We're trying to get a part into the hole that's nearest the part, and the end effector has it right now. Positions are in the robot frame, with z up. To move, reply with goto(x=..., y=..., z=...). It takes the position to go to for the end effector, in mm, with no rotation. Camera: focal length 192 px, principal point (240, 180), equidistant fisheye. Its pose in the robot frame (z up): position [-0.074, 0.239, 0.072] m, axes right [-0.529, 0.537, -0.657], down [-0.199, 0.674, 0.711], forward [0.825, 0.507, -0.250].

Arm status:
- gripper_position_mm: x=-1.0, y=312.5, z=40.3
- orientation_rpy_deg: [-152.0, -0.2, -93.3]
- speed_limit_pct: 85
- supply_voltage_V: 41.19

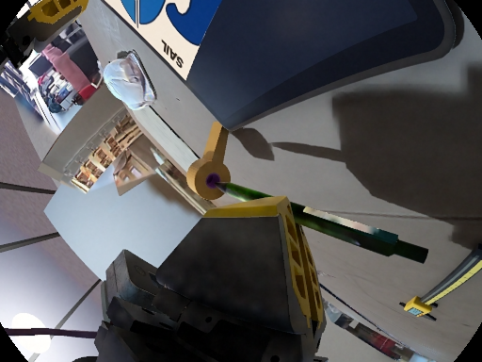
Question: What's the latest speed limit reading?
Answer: 85%
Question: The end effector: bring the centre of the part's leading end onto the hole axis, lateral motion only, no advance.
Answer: goto(x=-1.0, y=314.2, z=38.3)
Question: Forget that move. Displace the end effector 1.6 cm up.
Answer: goto(x=-1.0, y=312.5, z=56.3)
